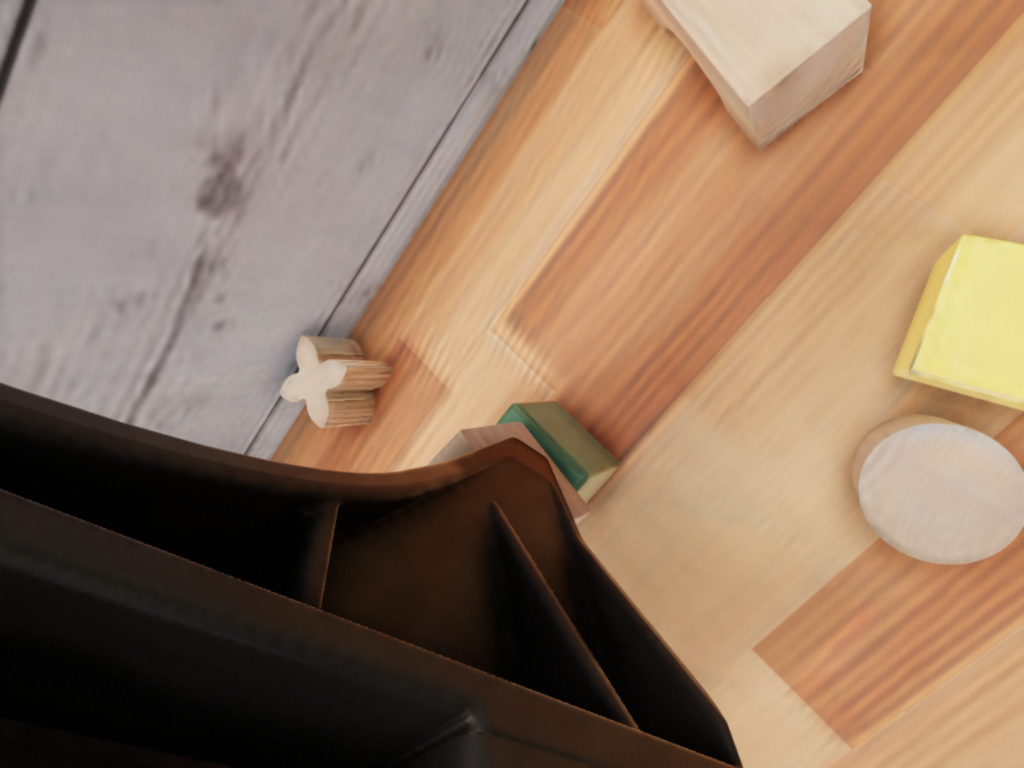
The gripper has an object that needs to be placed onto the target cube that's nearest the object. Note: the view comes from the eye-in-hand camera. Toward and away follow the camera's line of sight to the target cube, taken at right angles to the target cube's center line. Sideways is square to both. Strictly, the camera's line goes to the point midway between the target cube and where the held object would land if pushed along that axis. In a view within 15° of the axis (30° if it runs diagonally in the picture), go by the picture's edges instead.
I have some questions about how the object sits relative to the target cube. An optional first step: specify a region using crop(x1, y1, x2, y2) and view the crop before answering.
crop(320, 290, 680, 650)
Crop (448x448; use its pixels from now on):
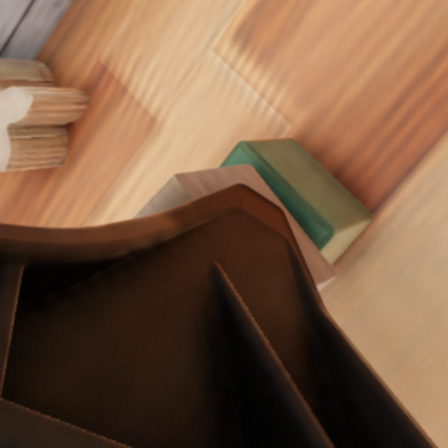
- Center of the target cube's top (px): (246, 230)
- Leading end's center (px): (246, 260)
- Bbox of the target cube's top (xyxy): [167, 137, 335, 325]
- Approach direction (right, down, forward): [0.46, -0.01, 0.89]

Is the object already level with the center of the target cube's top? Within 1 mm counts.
No
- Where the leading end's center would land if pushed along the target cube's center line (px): (257, 256)

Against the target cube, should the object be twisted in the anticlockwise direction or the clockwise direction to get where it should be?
anticlockwise

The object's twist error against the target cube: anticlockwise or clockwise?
The twist error is clockwise.

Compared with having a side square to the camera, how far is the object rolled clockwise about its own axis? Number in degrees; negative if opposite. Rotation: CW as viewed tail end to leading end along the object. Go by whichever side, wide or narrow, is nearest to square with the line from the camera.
-18.7

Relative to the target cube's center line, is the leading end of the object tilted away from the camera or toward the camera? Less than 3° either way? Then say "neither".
neither
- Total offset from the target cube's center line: 5.9 mm
